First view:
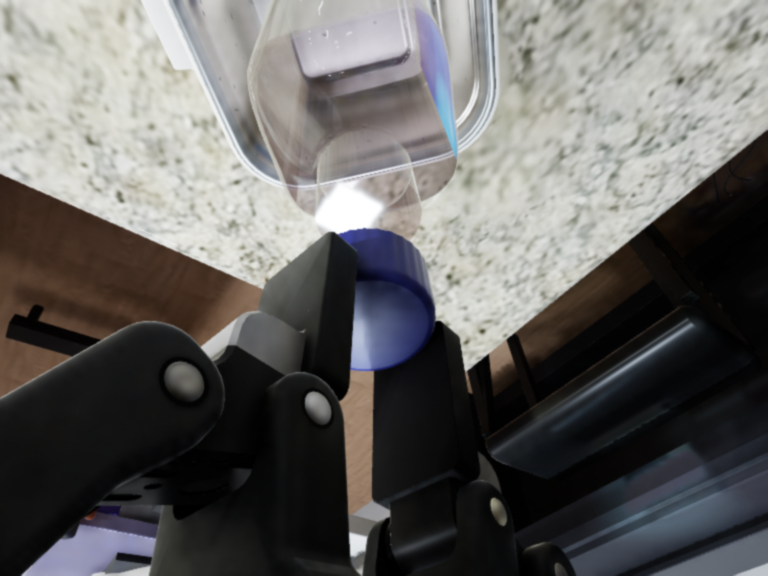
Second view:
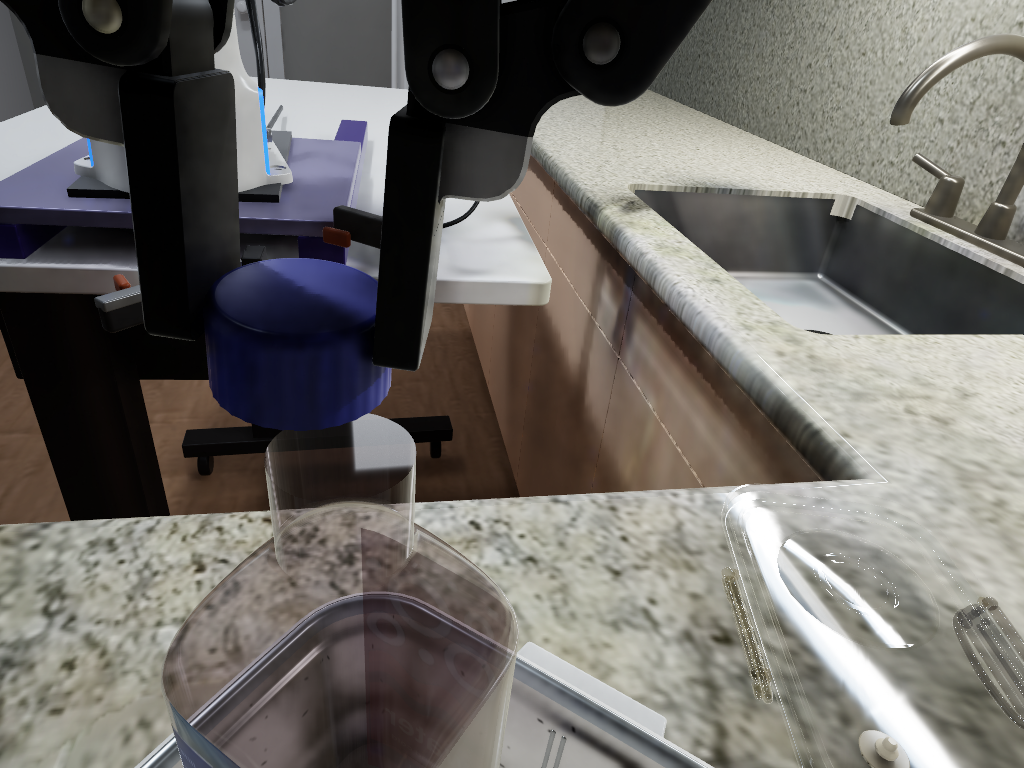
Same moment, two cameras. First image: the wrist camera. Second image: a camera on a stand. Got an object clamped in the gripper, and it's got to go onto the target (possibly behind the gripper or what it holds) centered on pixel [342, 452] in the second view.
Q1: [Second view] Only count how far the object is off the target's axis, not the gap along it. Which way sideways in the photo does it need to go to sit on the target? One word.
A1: right
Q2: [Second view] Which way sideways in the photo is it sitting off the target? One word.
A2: left
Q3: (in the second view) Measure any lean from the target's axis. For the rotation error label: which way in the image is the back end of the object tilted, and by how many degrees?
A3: Right, 2°
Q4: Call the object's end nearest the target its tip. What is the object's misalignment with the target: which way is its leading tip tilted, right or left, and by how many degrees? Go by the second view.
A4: Left, 2 degrees
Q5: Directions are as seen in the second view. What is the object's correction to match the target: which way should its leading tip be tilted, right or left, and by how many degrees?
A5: Right, 2 degrees
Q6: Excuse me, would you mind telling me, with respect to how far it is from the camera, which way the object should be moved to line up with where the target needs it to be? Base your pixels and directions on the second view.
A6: Nearer the camera
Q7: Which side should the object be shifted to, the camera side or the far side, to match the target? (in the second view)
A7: The camera side, 12.1 mm.
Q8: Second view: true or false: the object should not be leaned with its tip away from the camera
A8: true
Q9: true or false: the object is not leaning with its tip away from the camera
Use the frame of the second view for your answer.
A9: false
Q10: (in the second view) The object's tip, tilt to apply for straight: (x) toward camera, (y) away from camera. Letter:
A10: x
